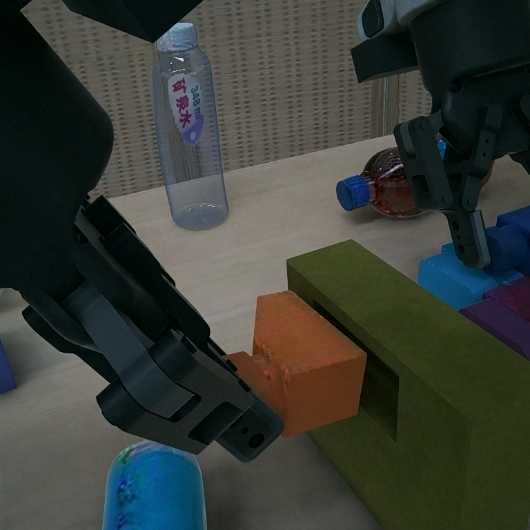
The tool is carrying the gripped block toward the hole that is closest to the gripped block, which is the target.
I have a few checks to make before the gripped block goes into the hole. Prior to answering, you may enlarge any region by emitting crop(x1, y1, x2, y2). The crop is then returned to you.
crop(180, 240, 450, 510)
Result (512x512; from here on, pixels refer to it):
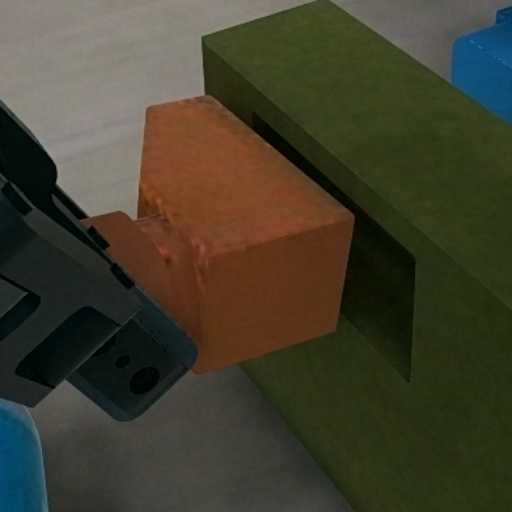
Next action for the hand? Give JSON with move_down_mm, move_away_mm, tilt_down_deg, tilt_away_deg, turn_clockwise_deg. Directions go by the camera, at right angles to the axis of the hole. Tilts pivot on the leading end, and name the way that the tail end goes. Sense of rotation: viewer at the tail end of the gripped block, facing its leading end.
{"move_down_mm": 11.8, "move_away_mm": -11.5, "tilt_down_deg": 5, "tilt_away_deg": 8, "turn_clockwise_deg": 0}
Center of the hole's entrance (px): (326, 238)
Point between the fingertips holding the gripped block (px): (109, 320)
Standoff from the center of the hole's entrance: 4.9 mm
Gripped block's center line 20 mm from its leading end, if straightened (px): (196, 233)
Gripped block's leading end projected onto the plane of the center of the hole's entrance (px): (287, 199)
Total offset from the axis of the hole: 16.5 mm
